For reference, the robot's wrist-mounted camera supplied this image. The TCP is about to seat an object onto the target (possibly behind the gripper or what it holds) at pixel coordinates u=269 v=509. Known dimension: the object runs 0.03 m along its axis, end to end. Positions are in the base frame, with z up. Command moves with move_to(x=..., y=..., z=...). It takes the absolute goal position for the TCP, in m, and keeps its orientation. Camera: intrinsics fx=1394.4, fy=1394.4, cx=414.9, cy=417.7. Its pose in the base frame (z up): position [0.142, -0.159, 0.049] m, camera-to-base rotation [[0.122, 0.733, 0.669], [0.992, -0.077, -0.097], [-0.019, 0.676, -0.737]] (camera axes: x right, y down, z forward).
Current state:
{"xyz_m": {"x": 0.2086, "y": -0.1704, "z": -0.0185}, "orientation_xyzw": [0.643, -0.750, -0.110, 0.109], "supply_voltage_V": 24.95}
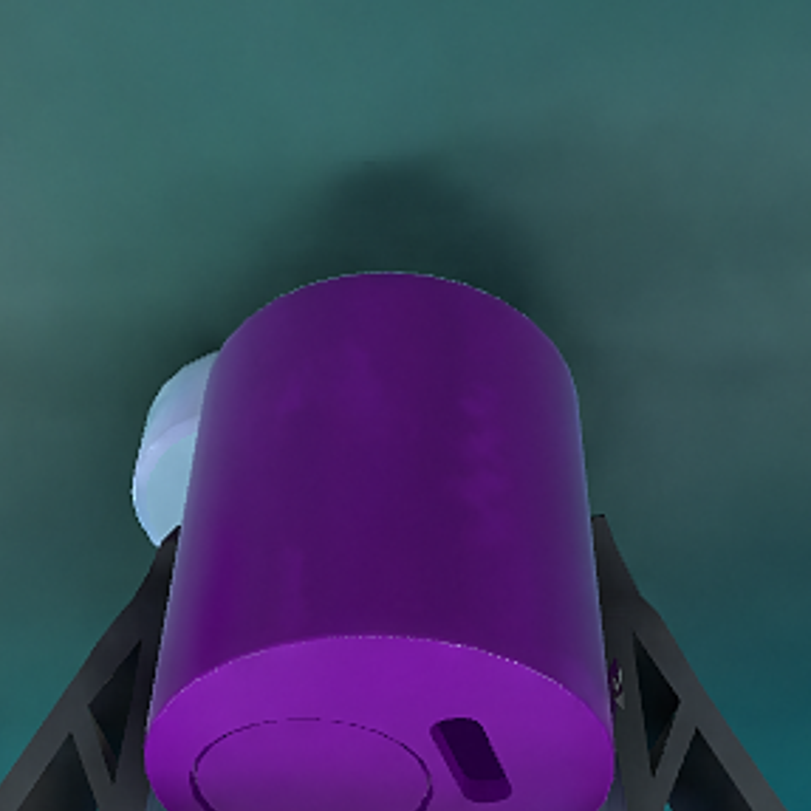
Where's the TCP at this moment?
{"x": 0.2086, "y": -0.1704, "z": -0.0185}
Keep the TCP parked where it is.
move_to(x=0.2086, y=-0.1704, z=-0.0185)
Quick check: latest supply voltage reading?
24.95 V
